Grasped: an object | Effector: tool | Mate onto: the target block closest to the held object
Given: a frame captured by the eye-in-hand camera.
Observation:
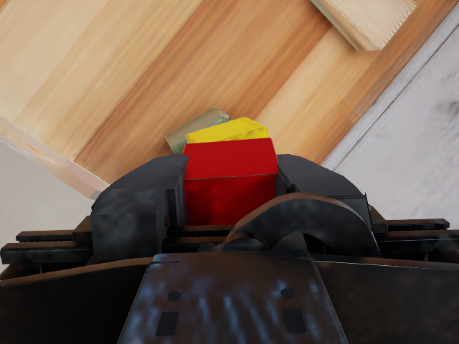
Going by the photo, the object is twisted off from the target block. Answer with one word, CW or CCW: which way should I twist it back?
CCW

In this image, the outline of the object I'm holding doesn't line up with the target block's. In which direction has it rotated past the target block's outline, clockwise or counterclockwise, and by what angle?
Clockwise, 8°.

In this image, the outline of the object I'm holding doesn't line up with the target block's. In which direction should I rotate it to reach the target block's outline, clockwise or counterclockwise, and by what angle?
Counterclockwise, 8°.

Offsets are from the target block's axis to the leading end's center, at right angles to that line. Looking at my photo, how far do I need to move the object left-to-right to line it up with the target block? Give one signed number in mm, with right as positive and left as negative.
+8.3 mm

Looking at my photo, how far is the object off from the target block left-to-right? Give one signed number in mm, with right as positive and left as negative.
-8.3 mm

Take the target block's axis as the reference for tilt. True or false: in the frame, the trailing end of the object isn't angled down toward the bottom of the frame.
False

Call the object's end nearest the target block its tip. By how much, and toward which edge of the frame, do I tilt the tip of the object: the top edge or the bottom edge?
9° toward the bottom edge

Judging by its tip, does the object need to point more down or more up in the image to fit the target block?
down

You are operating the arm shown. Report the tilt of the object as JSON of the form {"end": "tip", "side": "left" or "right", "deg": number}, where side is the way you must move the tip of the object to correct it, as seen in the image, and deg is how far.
{"end": "tip", "side": "left", "deg": 15}

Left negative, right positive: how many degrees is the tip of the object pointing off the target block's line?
15°

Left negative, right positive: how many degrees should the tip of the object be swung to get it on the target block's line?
-15°

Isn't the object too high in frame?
Yes

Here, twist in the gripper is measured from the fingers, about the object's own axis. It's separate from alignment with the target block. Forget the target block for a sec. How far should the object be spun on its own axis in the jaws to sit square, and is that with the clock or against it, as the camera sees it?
3 degrees with the clock

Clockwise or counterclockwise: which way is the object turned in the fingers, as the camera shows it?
counterclockwise
